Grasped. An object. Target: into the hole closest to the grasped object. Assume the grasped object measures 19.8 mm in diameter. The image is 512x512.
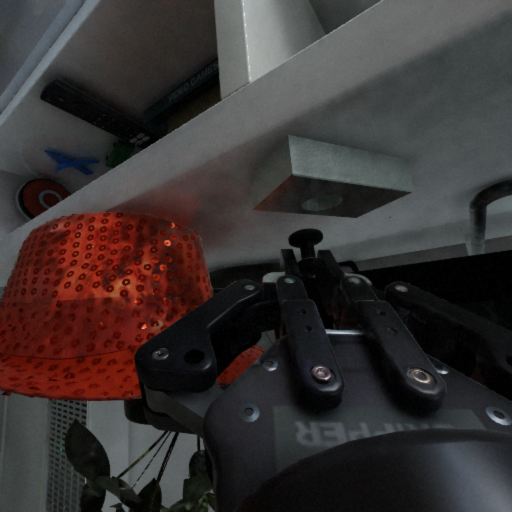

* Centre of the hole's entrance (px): (322, 203)
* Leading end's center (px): (305, 236)
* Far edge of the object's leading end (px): (306, 243)
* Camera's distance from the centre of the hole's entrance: 17.3 cm
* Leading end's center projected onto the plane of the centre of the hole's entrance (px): (301, 207)
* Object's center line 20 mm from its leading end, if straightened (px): (309, 270)
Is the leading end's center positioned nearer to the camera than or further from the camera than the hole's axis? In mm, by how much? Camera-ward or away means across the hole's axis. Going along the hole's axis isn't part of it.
Further, 1.3 mm
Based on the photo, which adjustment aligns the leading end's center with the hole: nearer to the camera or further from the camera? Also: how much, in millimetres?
Nearer, 1.3 mm
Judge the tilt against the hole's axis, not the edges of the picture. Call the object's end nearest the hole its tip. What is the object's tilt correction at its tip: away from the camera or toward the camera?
The tip needs 11.8° toward the camera.
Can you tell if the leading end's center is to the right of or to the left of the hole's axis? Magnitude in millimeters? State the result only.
Left, 11.9 mm
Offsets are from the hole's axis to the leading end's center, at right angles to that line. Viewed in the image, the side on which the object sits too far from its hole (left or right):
Left
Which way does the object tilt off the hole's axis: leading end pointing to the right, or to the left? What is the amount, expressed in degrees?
Left, 2.4°
